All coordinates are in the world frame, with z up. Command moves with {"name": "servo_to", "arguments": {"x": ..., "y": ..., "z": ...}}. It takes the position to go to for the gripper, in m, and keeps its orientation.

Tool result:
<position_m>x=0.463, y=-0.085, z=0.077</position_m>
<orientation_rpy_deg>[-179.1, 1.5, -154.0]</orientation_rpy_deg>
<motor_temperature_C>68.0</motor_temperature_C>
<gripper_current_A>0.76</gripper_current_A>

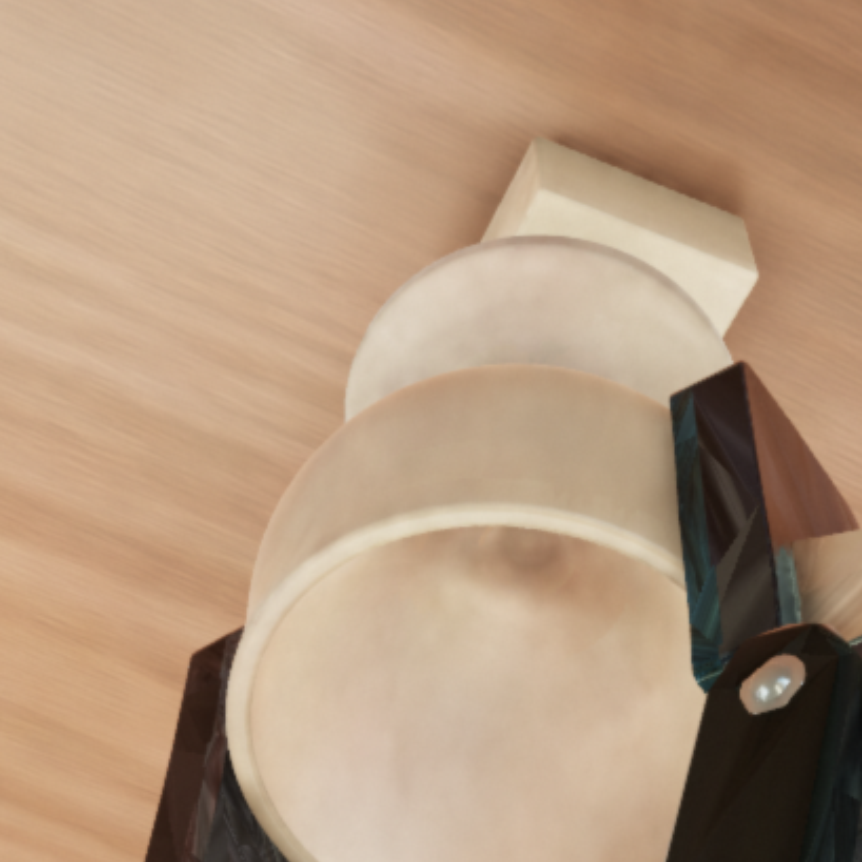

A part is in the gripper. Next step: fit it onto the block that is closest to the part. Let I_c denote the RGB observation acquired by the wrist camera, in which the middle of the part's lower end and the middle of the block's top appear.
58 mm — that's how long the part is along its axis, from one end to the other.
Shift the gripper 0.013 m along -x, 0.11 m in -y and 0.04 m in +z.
{"name": "servo_to", "arguments": {"x": 0.450, "y": -0.195, "z": 0.117}}
